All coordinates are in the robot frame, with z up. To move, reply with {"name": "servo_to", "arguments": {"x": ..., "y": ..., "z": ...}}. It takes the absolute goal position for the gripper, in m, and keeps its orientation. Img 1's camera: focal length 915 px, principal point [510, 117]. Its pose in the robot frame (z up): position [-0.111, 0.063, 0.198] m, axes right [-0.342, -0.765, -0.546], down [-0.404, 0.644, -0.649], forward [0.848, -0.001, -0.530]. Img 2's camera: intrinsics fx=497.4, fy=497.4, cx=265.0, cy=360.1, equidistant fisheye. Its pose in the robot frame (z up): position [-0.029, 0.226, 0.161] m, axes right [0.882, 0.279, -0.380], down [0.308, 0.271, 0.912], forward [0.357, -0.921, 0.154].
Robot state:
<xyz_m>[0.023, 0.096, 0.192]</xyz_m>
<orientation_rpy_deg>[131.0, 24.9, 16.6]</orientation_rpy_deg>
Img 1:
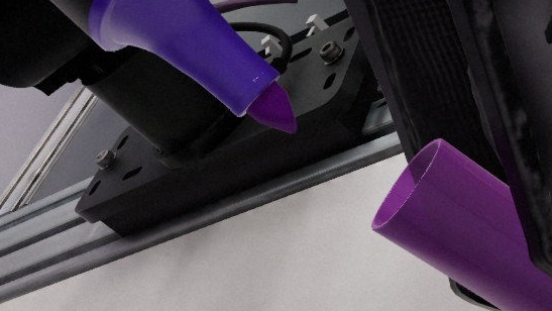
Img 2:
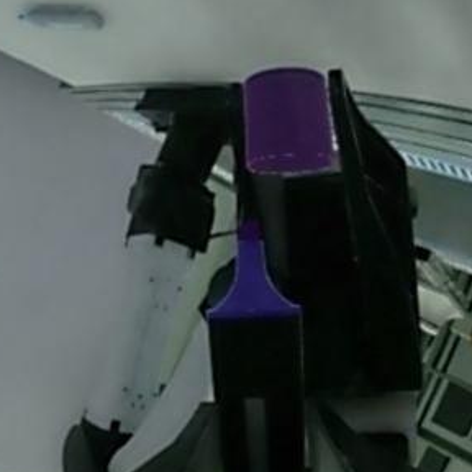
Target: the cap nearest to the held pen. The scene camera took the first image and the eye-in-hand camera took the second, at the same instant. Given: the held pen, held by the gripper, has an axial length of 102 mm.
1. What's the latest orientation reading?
[131.0, 24.9, 16.6]
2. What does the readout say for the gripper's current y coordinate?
0.096 m
